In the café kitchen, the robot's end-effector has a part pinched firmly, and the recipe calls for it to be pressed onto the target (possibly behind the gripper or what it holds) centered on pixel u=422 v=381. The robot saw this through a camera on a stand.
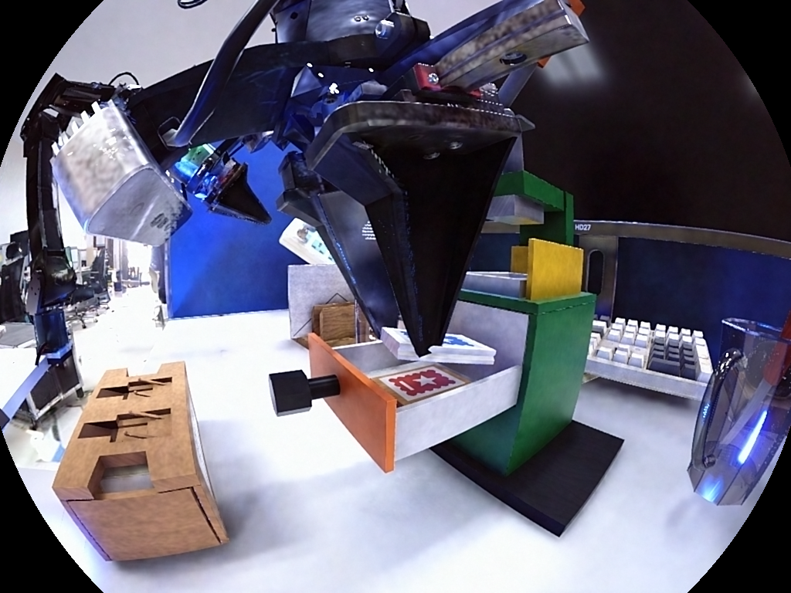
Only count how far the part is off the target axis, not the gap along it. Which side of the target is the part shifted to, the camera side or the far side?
The camera side, 11.2 mm.
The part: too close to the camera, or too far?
Too close
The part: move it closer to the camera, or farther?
Farther
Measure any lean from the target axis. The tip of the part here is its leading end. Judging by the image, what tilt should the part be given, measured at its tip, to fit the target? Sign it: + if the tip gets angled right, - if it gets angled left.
6°
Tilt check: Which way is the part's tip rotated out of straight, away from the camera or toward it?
The tip is rotated 7° toward the camera.
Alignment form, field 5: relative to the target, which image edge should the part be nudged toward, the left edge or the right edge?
Left edge
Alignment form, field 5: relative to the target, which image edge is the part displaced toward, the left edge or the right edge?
Right edge
